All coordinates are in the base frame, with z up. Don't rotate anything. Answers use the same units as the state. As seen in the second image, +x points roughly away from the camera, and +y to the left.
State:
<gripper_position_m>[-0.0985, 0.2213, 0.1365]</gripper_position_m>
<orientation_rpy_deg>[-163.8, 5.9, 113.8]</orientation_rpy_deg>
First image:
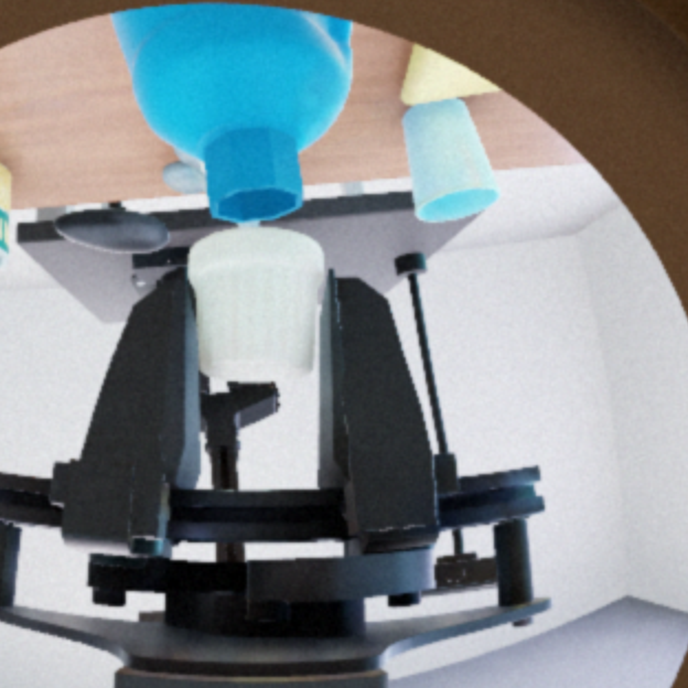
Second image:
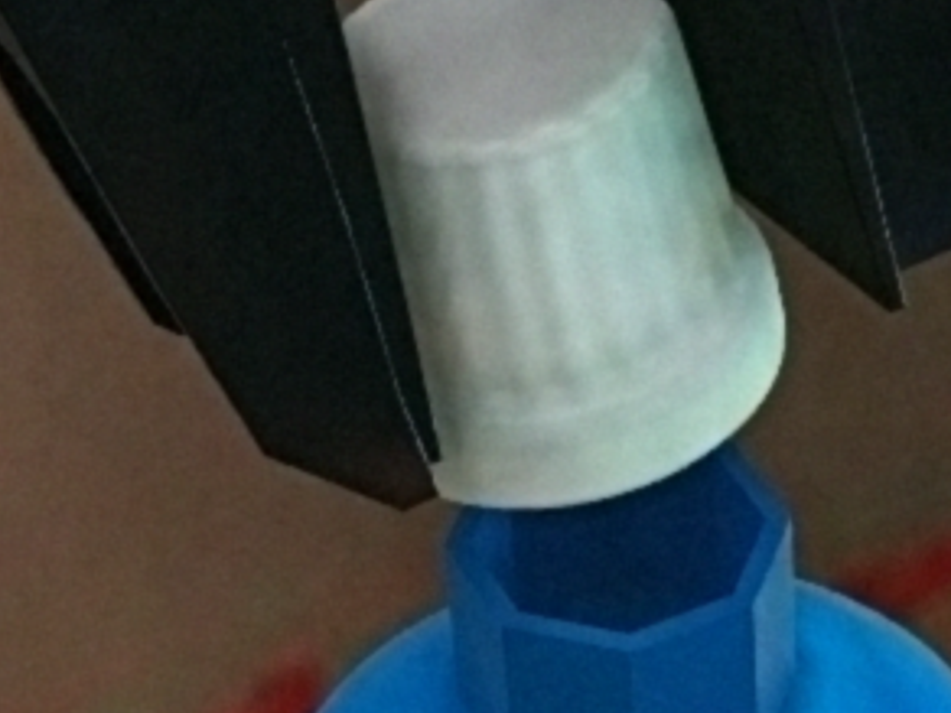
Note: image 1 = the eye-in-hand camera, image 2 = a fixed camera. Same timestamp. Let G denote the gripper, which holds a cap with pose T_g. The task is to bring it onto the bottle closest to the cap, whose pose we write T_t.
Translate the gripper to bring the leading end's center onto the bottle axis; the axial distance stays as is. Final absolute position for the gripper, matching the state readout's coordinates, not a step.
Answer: [-0.1004, 0.2190, 0.1365]
